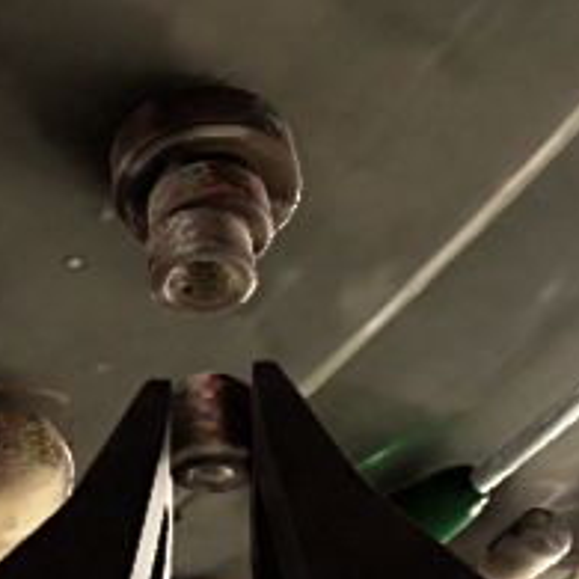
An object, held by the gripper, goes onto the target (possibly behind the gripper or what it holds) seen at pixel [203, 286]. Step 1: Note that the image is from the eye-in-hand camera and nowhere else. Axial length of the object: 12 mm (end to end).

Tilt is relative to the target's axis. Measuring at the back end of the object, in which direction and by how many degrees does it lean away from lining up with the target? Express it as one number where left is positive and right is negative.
+5.3°

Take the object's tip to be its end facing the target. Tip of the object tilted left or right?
Right

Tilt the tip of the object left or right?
Left

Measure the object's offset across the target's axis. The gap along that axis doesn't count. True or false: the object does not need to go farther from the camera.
False

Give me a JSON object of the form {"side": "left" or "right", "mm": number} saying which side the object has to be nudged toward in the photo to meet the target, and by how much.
{"side": "right", "mm": 0.7}

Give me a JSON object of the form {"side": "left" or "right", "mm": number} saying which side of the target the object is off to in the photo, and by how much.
{"side": "left", "mm": 0.7}

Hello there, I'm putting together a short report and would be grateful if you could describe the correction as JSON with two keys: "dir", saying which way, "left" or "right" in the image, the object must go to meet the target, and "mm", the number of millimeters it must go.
{"dir": "right", "mm": 0.7}
